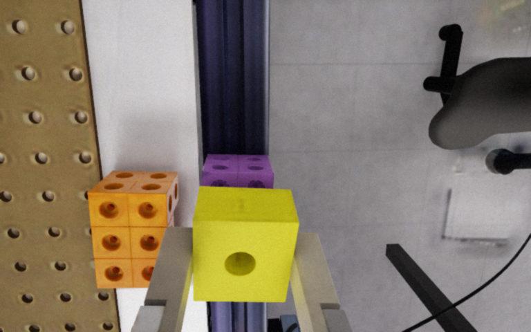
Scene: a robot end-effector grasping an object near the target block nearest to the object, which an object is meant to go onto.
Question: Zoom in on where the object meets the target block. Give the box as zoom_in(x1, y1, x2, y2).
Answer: zoom_in(150, 120, 340, 310)
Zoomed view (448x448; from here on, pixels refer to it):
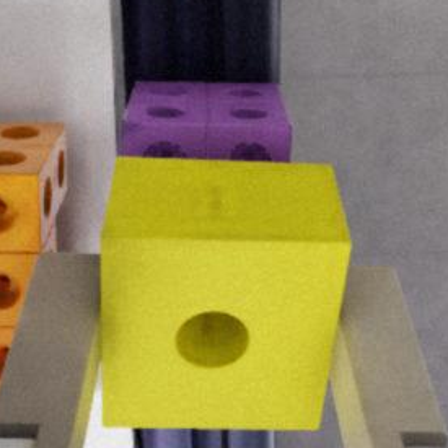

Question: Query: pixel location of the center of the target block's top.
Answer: (205, 236)

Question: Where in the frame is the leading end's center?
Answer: (218, 252)

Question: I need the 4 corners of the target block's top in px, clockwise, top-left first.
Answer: (120, 121), (293, 124), (282, 340), (123, 342)

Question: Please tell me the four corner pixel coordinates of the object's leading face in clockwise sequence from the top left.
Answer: (116, 154), (332, 163), (307, 337), (115, 333)

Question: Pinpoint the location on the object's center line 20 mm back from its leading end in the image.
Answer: (219, 308)

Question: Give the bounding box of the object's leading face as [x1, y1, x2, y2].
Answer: [115, 154, 332, 337]

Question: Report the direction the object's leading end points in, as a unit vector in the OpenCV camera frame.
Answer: [-0.07, -0.46, 0.88]

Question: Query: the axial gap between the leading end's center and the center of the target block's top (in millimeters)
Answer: 9

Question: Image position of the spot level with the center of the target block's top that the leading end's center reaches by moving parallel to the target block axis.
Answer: (218, 236)

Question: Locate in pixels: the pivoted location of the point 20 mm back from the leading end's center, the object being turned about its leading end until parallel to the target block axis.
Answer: (220, 293)

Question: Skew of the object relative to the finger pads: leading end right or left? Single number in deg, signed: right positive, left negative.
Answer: 0

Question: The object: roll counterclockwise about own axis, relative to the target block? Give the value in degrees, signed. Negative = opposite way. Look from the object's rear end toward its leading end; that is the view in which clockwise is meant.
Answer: -2

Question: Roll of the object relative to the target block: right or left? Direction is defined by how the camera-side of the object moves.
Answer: Right

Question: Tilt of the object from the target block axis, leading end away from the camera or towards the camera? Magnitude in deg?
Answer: 11° towards

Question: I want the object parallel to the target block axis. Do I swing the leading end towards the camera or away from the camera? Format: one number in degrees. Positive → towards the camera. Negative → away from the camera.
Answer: -11
